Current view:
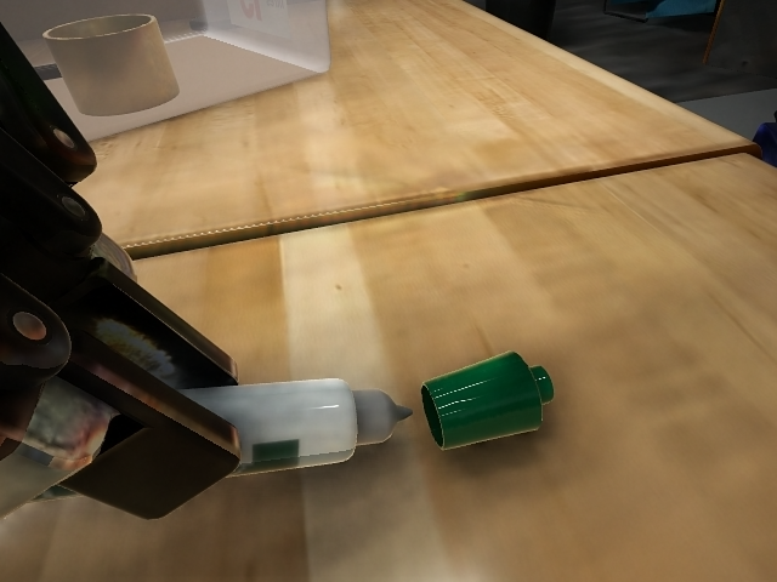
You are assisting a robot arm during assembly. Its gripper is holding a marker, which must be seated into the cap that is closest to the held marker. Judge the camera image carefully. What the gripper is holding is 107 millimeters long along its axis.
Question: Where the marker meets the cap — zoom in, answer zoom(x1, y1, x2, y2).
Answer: zoom(260, 260, 560, 560)
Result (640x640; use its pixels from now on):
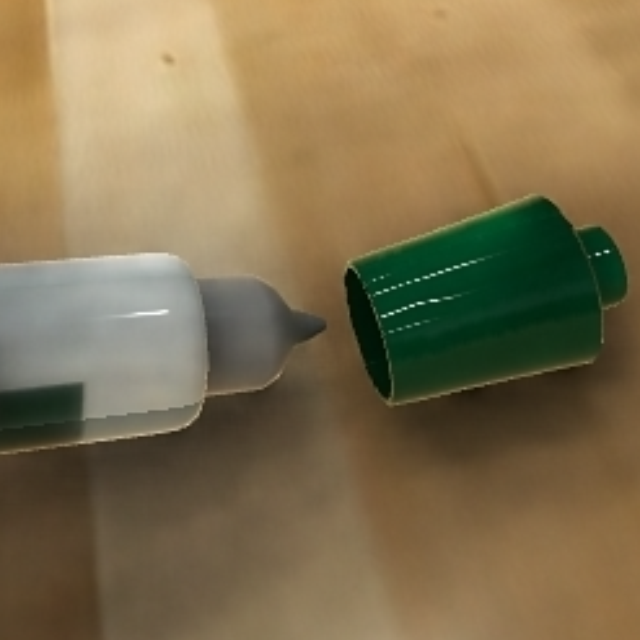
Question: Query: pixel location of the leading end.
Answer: (324, 324)
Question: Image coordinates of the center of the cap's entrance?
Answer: (367, 332)
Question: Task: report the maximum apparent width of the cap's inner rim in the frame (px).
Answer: 137 px
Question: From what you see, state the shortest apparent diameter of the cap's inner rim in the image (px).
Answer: 26 px
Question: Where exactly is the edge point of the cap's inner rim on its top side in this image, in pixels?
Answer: (348, 267)
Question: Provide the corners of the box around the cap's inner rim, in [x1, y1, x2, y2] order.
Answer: [345, 267, 391, 399]
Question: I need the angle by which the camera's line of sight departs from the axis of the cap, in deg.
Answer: 79 degrees
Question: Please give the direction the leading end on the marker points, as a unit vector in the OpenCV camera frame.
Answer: [0.94, -0.02, 0.33]
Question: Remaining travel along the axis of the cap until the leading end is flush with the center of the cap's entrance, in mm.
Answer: 3.3 mm
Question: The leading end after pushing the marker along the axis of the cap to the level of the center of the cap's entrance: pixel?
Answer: (354, 315)
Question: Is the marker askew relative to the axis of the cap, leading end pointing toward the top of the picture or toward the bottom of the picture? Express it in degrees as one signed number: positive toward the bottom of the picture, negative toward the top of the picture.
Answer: 9
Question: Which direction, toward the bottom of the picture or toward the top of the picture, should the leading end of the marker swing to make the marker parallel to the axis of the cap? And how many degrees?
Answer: Up, 9 degrees
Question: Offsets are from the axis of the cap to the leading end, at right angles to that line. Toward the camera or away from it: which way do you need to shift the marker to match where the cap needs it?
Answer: Toward
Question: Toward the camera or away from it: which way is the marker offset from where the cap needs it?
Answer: Away
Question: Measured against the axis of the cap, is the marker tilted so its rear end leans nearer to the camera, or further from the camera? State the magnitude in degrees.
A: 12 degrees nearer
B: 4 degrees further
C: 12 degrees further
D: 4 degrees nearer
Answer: A
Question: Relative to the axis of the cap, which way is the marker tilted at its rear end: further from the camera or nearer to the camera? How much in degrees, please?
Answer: Nearer, 12 degrees
